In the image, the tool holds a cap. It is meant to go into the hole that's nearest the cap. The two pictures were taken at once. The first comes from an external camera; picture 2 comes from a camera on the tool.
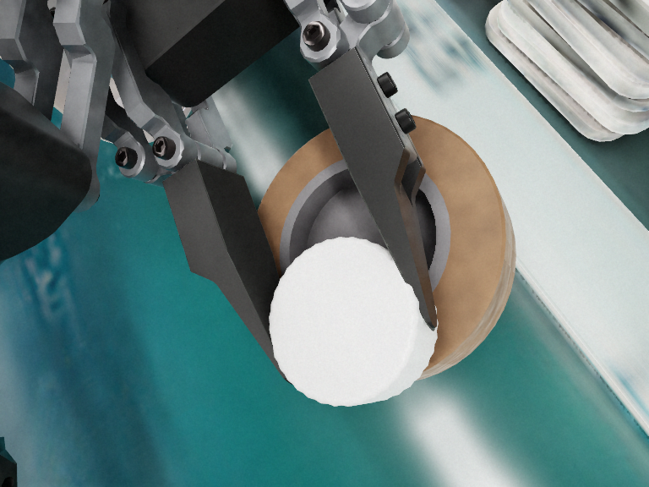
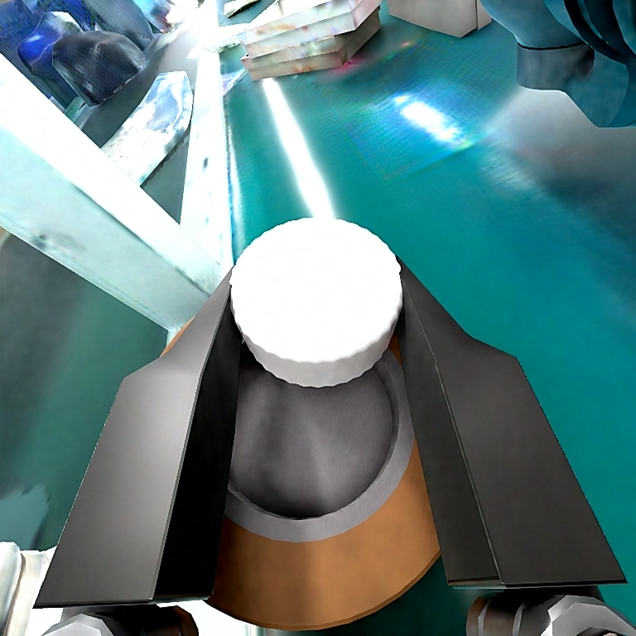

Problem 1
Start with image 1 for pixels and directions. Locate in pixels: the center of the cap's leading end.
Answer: [363, 322]
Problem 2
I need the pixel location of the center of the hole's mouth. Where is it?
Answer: [356, 240]
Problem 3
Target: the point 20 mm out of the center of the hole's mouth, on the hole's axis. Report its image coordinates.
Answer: [319, 220]
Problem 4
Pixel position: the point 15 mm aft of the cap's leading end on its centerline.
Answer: [335, 317]
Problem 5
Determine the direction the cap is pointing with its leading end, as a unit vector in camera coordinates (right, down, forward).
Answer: [0.49, 0.23, 0.84]
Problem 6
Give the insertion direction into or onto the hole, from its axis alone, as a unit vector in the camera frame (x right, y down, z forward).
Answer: [0.49, 0.23, 0.84]
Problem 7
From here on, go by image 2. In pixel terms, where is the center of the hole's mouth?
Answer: [300, 406]
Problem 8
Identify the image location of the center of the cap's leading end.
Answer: [318, 314]
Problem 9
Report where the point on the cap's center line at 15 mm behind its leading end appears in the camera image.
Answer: [315, 278]
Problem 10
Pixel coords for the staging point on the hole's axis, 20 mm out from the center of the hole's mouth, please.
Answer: [291, 374]
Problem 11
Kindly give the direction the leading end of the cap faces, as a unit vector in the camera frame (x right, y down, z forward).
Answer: [0.04, 0.49, 0.87]
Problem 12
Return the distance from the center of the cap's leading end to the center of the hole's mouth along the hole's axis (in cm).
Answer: 0.2 cm
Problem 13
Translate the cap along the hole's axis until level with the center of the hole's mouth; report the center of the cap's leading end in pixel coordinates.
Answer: [318, 319]
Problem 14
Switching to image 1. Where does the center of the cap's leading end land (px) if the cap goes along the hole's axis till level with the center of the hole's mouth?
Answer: [367, 323]
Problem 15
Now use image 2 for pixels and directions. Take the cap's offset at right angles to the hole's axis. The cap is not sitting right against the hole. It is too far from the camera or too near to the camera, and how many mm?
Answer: Too far from the camera, by 21 mm.
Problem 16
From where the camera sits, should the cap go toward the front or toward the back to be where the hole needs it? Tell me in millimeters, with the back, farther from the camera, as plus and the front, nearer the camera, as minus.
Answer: -21 mm
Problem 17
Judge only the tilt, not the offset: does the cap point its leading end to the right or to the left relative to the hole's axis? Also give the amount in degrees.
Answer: 0°
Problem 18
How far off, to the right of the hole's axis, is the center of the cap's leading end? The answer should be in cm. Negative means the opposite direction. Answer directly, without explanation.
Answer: 0.7
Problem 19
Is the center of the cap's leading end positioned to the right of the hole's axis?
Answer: yes
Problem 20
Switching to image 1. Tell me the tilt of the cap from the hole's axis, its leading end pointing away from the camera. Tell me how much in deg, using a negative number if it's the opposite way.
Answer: 0
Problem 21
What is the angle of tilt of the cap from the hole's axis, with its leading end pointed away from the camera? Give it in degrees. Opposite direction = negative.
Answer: 0
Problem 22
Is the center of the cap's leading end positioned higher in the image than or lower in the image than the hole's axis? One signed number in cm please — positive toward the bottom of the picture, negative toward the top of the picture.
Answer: 1.9
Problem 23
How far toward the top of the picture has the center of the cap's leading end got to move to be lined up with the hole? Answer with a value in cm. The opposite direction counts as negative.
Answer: 1.9
